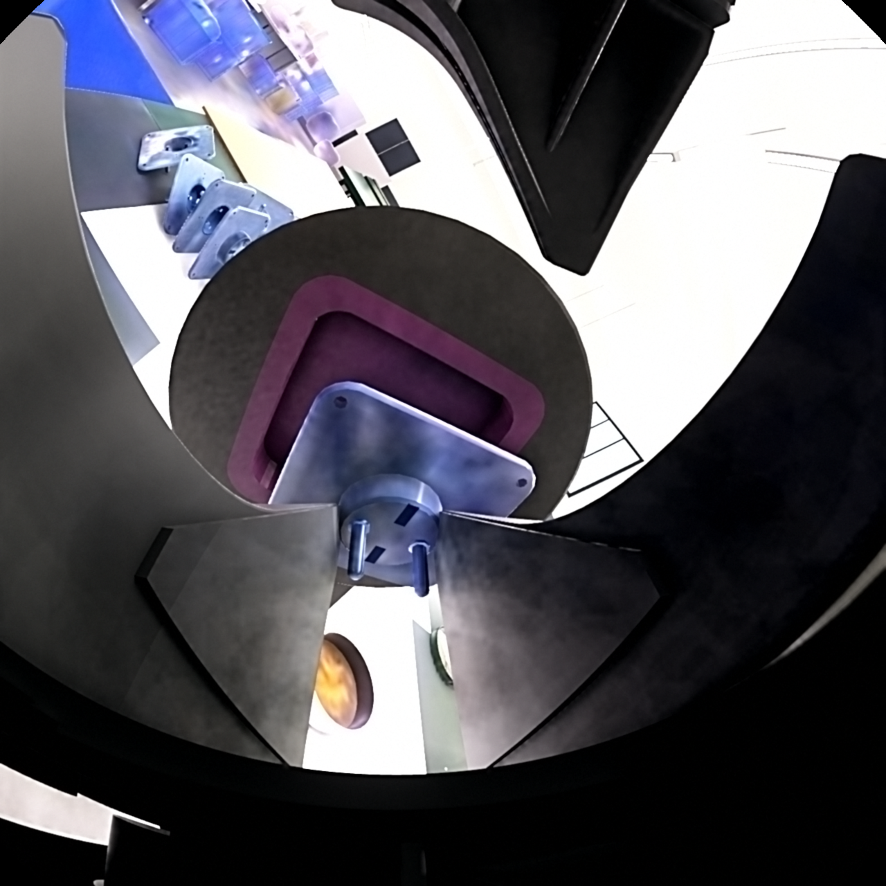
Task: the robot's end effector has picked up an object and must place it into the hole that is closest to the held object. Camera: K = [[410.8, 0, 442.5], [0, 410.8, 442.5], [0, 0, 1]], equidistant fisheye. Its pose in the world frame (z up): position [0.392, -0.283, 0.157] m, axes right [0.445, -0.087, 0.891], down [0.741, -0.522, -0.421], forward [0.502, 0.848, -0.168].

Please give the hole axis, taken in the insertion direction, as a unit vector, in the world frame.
[0.00, 1.00, 0.00]

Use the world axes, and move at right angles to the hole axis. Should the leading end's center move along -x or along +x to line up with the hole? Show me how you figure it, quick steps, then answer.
Move right ≈ -5.5 mm, along [0.56, 0.00, 0.83]
Move farther from the camera ≈ -9.6 mm, along [0.83, 0.00, -0.56]
x: -5.5 × 0.56 + -9.6 × 0.83 = -11.0 mm
=> -x

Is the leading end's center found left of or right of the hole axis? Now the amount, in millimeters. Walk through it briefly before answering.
Leading end at (390, 505), hole at (375, 446)
Gap along the axis ≈ 16.6 mm
Pushed straight in, it lands at (391, 472)
Its miss has a component of 17.1 px right
Scale that way ≈ 3.13 px/mm
Offset = 17.1 / 3.13 = 5.5 mm
=> Right, 5.5 mm

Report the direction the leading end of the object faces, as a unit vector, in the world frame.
[-0.08, 1.00, 0.05]

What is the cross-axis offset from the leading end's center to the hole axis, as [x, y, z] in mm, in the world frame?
[-11.0, 0.0, 0.8]

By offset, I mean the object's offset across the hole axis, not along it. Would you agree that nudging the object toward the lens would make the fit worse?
No

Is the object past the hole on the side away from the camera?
Yes

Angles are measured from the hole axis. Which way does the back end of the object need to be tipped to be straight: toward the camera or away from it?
The back end needs to be tipped toward the camera.

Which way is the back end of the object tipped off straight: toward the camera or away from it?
The back end is tipped away from the camera.

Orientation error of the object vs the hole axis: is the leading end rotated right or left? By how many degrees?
Left, 1°

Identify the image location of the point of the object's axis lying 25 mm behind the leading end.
(389, 575)

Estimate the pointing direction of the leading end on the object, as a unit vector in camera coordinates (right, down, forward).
[-0.08, -0.60, 0.79]

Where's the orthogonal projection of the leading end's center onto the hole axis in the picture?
(372, 477)

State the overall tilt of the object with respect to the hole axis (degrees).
5°
